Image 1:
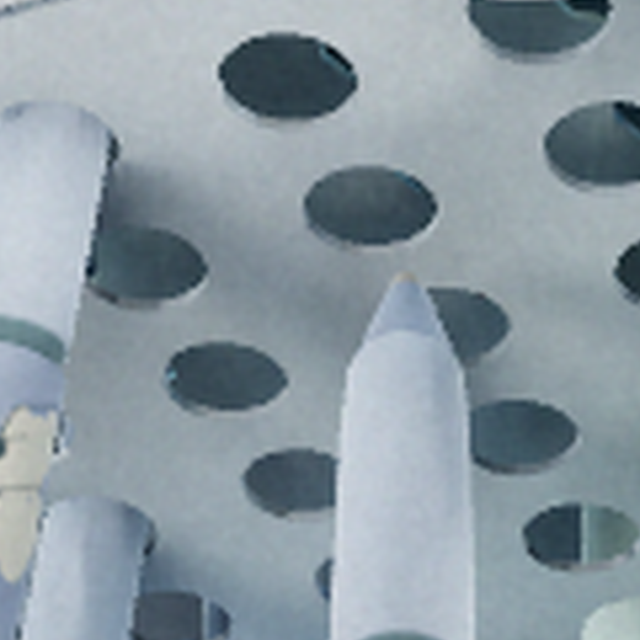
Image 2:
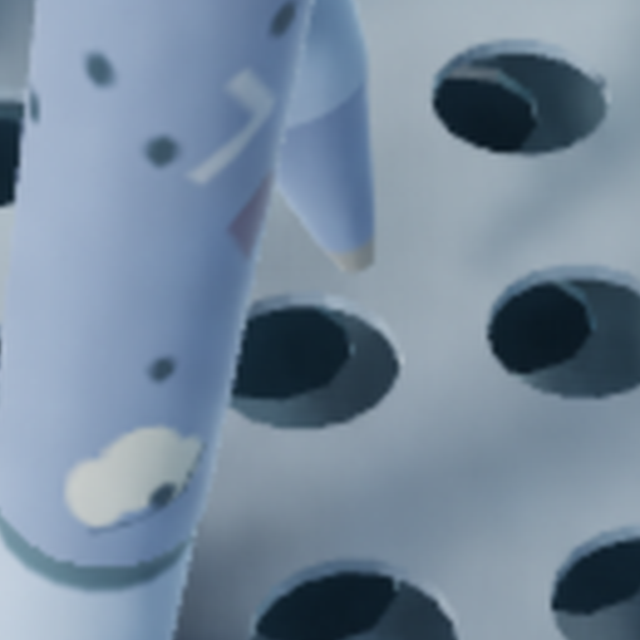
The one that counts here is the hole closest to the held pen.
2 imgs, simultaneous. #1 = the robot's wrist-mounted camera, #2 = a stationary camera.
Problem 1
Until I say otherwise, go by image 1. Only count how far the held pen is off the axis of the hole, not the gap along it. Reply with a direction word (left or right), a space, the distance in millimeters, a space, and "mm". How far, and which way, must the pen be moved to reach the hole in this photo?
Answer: left 3.3 mm
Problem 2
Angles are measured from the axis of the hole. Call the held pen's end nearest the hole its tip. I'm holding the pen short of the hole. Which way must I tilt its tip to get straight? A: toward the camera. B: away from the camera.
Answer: A
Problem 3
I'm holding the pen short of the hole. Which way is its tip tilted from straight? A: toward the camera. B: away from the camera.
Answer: B
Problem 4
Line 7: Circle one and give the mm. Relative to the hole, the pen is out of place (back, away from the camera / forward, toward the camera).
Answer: Back, away from the camera, 2.6 mm
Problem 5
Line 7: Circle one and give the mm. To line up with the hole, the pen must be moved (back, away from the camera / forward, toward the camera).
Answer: Forward, toward the camera, 2.6 mm
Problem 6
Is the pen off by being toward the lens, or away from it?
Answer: Away from the lens, 2.6 mm.
